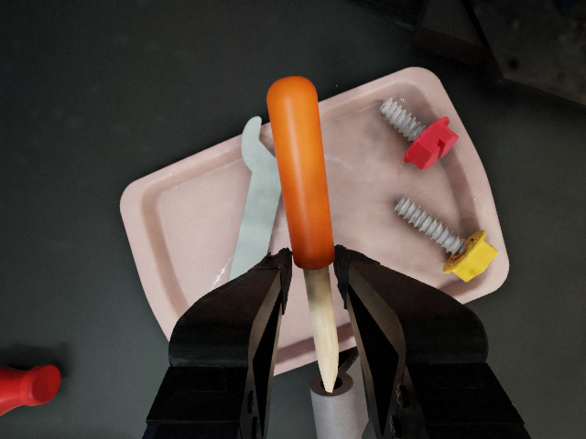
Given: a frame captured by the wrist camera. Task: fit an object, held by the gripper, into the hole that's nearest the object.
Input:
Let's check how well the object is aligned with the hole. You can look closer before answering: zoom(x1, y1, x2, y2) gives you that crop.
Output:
zoom(260, 280, 390, 410)
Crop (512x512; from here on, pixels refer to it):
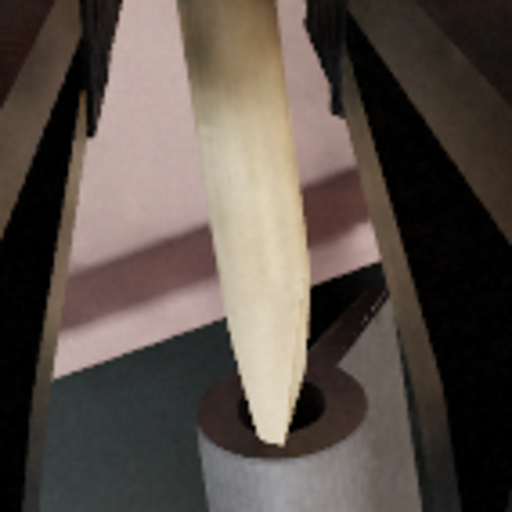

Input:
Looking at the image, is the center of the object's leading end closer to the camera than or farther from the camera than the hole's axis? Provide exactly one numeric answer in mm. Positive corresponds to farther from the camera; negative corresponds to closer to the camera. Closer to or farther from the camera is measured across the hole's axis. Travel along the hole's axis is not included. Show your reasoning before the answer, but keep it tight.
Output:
Leading end at [282, 405], hole at [281, 406]
Gap along the axis ≈ 3.4 mm
Pushed straight in, it lands at [286, 429]
Its miss has a component of 23.4 px closer to the camera
Scale that way ≈ 4.14 px/mm
Offset = 23.4 / 4.14 = 5.7 mm
Answer: -5.7

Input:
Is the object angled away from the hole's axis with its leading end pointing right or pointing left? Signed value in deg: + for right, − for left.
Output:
0

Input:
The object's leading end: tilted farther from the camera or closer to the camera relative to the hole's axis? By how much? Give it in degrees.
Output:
Farther, 18°
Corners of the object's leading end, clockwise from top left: [280, 366], [306, 371], [285, 448], [258, 442]
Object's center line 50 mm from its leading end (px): [241, 114]
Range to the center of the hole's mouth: 19.9 cm
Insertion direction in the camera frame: [0.14, 0.99, 0.03]
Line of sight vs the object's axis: 41°
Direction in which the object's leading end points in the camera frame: [0.15, 0.93, 0.34]
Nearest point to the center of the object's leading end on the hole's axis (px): [278, 383]
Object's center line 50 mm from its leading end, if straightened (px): [232, 59]
